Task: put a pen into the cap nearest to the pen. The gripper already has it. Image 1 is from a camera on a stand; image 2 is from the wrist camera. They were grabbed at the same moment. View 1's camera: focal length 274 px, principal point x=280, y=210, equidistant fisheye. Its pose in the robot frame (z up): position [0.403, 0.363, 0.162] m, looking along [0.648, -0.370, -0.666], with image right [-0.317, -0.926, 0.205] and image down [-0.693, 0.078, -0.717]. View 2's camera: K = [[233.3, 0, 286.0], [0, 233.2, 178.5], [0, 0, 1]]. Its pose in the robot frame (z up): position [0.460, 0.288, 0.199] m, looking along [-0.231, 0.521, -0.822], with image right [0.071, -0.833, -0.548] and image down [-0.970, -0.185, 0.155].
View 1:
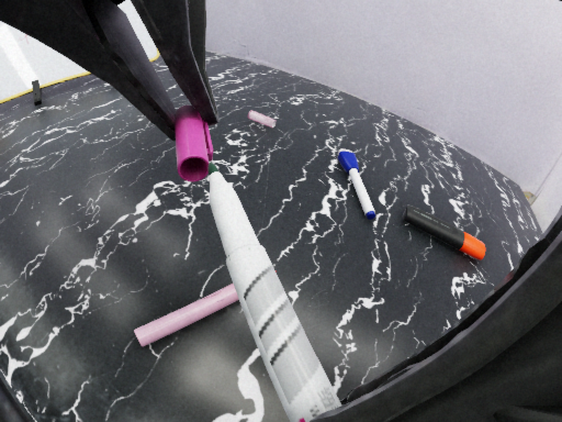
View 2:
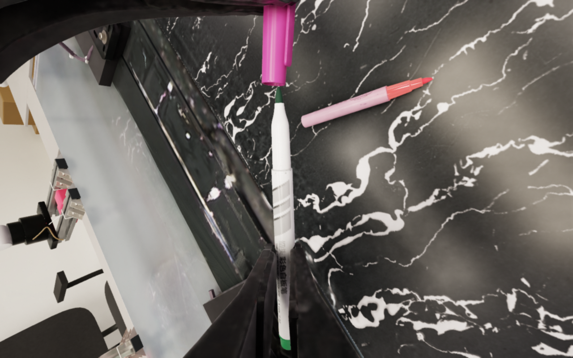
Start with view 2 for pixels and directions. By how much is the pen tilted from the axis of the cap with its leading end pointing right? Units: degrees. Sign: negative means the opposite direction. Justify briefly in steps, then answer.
Leading end at x=278, y=86
50 mm back along its center line: x=283, y=197
If it were straight, that would be at x=272, y=196
The difference has a component of 10.1 px right
At about 2.07 px/mm, that's 10.1 / 2.07 = 4.9 mm
Its back end leans asin(4.9 / 50) = 6° that way, so its leading end points left
Final answer: -6
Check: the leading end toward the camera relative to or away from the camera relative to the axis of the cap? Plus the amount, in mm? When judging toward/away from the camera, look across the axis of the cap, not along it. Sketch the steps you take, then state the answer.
View 2: leading end at x=278, y=86, cap at x=273, y=84
View 1: leading end at x=210, y=163, cap at x=193, y=169
Let g be the gap along the axis, d the offset away from view 2's camera, and s the offset to the right in view 2
s ≈ 2.3 mm
In view 2 it looks 0.9 mm out along the axis: 0.99 g + 0.14 d = 0.9
In view 1 it looks 5.6 mm across the axis (right is positive): -0.68 d + 0.73 s = 5.6
Solving: g = 1.7 mm, d = -5.8 mm
Final answer: toward, 5.8 mm
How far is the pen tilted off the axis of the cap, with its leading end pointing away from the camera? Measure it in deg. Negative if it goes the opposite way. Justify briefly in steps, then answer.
If it were straight, the pen would be seen about 83° from end-on
It's seen about 81° from end-on
Its back end leans 83 - 81 = 2° toward the camera, so its leading end points away from the camera
Final answer: +2
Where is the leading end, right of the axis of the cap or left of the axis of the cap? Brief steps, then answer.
Leading end at x=278, y=86, cap at x=273, y=84
Gap along the axis ≈ 1.7 mm
Pushed straight in, it lands at x=278, y=82
Its miss has a component of 5.2 px right
Scale that way ≈ 2.26 px/mm
Offset = 5.2 / 2.26 = 2.3 mm
Final answer: right
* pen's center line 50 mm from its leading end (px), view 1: x=267, y=308
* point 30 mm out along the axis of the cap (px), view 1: x=204, y=240
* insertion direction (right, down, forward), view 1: [-0.31, -0.70, 0.64]
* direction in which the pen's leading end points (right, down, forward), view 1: [-0.39, -0.72, 0.58]
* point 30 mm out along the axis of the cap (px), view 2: x=270, y=150
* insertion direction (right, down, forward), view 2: [0.06, -0.97, -0.24]
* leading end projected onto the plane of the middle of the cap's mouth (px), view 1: x=209, y=160
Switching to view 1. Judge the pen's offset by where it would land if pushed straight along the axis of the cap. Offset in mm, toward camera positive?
2.4 mm
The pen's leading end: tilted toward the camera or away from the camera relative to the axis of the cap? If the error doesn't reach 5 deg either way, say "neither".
neither
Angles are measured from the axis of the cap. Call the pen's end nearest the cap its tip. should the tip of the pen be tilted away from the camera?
yes
